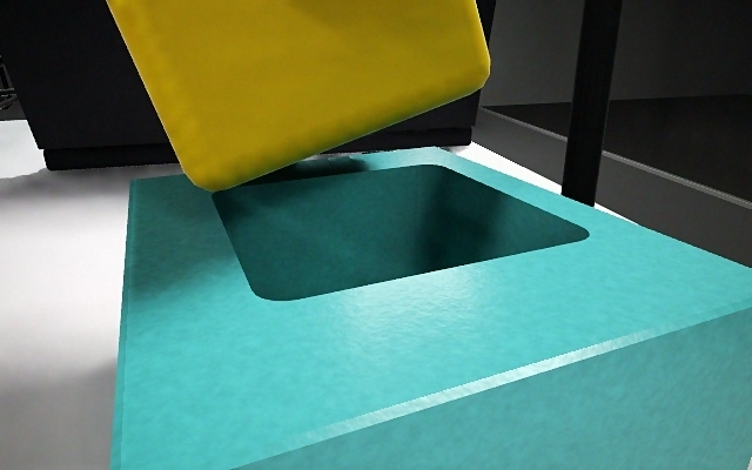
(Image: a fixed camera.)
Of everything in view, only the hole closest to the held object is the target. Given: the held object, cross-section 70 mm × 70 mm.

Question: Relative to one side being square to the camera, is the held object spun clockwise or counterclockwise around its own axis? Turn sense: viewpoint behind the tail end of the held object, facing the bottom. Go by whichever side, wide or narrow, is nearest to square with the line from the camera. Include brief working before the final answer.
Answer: Across its bottom, its midline runs from (202, 183) to (428, 96)
Square to the camera, that would run from (204, 179) to (438, 96)
So it's rolled about 14° counterclockwise
Answer: counterclockwise
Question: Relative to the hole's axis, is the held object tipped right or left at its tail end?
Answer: left
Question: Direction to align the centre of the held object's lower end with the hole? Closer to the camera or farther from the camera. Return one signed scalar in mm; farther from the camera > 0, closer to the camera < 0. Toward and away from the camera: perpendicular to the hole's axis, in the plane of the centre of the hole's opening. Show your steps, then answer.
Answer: Bottom at (322, 137), hole at (377, 210)
Gap along the axis ≈ 14.0 mm
Pushed straight in, it lands at (325, 188)
Its miss has a component of 23.2 px farther from the camera
Scale that way ≈ 1.18 px/mm
Offset = 23.2 / 1.18 = 19.7 mm
Answer: -19.7
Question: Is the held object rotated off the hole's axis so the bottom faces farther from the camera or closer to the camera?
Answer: closer
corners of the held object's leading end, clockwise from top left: (198, 173), (385, 103), (493, 87), (209, 198)
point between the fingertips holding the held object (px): (289, 40)
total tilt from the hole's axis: 18°
